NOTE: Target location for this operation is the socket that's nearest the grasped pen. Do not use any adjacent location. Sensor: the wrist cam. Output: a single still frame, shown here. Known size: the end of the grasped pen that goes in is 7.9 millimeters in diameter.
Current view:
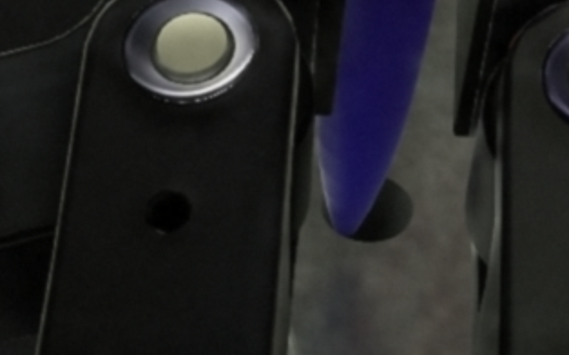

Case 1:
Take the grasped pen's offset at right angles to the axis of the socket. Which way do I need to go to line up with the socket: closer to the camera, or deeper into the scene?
Deeper into the scene.

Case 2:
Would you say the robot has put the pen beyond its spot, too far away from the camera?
No

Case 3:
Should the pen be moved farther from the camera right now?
Yes

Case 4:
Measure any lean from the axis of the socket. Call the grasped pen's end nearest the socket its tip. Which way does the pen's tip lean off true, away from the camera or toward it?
Away

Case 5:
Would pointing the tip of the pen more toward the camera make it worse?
No

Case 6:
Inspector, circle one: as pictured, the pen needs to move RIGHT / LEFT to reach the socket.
Right

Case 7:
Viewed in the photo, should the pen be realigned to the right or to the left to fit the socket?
Right
